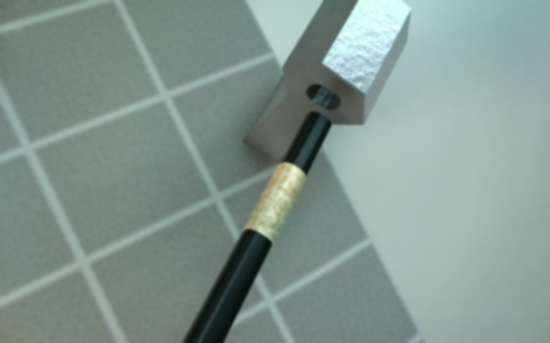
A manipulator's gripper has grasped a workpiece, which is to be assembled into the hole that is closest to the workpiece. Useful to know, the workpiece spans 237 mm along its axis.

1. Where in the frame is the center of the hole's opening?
(323, 97)

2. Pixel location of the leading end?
(318, 120)

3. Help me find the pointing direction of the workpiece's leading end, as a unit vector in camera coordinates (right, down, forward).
[0.40, -0.74, 0.53]

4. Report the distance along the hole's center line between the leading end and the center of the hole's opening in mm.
6.0 mm

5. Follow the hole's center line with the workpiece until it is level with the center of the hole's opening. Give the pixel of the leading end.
(328, 103)

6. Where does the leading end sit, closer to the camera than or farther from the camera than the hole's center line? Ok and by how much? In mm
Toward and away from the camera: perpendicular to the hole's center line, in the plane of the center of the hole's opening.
farther, 1.5 mm

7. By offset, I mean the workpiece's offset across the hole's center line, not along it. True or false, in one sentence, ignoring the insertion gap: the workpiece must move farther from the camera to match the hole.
False, it must not move farther from the camera.

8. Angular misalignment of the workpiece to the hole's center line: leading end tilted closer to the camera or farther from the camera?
farther

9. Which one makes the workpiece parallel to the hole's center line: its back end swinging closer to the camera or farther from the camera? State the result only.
farther

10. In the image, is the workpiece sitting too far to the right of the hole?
Yes

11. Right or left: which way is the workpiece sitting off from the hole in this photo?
right
